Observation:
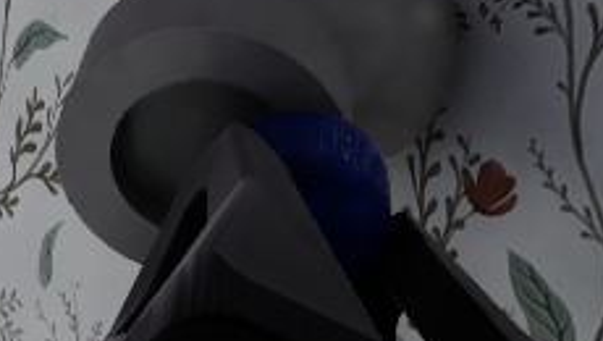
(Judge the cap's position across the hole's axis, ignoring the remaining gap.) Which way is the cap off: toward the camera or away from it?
Away from the camera, 1.5 mm.
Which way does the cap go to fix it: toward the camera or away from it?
Toward the camera, 1.5 mm.
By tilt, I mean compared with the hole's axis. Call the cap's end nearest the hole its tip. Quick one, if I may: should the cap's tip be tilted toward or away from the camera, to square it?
Away
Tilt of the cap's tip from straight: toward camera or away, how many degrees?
Toward, 4°
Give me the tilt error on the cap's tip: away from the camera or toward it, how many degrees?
Toward the camera, 4°
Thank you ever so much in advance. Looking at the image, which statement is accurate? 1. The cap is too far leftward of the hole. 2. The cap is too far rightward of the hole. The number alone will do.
2
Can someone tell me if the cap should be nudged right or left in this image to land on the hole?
It should be nudged left.
